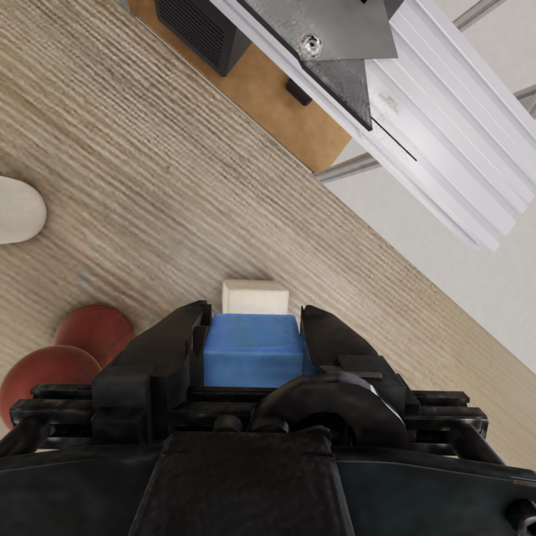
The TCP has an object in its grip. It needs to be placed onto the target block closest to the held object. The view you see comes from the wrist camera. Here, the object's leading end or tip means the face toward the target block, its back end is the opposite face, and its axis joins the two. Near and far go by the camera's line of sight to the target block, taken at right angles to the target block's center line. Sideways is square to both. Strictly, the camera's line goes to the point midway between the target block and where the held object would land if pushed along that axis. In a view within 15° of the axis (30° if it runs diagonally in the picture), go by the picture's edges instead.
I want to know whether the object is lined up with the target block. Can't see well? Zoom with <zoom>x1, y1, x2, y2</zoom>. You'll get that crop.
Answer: <zoom>20, 230, 320, 530</zoom>
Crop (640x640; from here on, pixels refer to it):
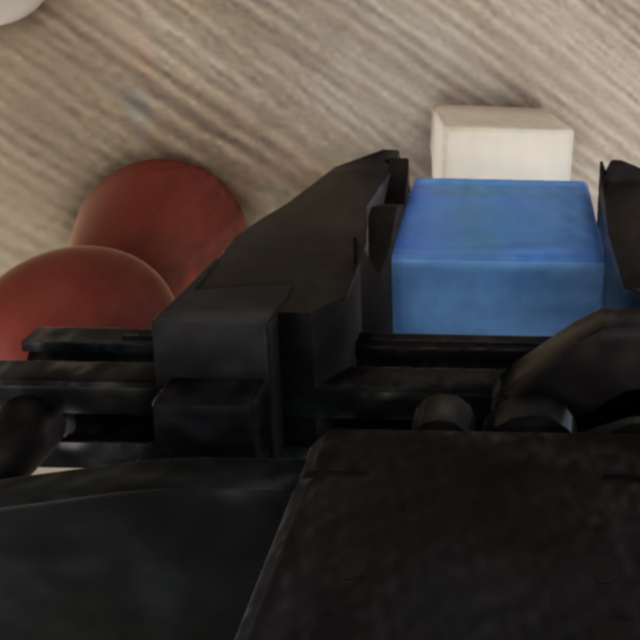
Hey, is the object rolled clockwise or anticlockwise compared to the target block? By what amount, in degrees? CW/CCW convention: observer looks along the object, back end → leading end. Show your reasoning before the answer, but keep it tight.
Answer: Across its leading end, its midline runs from (416, 330) to (580, 333)
Matched to the target block, that would run from (416, 326) to (579, 337)
So it's rolled about 3° anticlockwise
So: anticlockwise, 3 degrees
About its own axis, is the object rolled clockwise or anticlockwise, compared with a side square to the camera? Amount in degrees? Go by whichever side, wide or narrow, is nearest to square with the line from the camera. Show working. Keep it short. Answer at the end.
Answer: Across its leading end, its midline runs from (416, 330) to (580, 333)
Square to the camera, that would run from (416, 328) to (579, 335)
So it's rolled about 2° anticlockwise
So: anticlockwise, 2 degrees
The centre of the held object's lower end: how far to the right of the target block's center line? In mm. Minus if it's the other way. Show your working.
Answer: Leading end at (498, 332), target block at (502, 258)
Gap along the axis ≈ 35.9 mm
Pushed straight on, it lands at (471, 258)
Its miss has a component of 28.5 px to the left
Scale that way ≈ 4.51 px/mm
Offset = 28.5 / 4.51 = 6.3 mm
So: -6.3
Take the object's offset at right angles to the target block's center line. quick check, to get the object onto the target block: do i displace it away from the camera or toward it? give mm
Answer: away from the camera, 3.0 mm
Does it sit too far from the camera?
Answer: No.
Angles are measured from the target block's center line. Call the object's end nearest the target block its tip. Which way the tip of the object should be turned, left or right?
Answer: It should be turned to the left.
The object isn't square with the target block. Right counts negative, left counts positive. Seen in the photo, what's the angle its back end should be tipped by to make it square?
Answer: -13°
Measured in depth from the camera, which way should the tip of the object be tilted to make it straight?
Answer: Away from the camera
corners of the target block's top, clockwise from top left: (442, 124), (576, 128), (556, 381), (428, 387)
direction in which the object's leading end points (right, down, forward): [-0.01, -0.26, 0.97]
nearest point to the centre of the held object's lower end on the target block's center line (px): (537, 331)
